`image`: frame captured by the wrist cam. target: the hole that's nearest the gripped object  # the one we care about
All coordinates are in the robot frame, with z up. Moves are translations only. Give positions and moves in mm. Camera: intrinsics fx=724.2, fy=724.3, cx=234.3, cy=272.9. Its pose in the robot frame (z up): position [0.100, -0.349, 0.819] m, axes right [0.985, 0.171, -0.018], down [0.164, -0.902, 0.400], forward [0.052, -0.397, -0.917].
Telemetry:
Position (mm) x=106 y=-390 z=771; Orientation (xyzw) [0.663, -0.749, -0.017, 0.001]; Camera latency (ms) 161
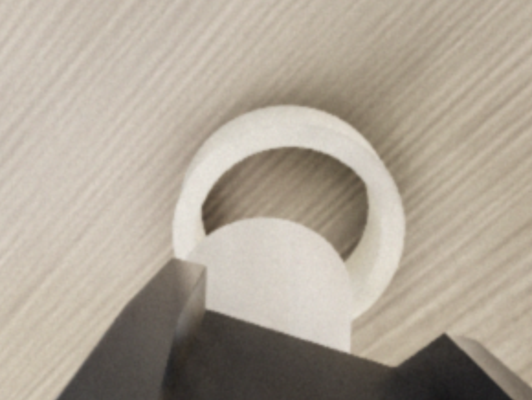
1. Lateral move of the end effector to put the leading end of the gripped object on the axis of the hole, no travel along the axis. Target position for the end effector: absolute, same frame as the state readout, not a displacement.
x=112 y=-392 z=771

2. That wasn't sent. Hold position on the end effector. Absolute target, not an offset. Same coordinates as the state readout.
x=106 y=-390 z=771
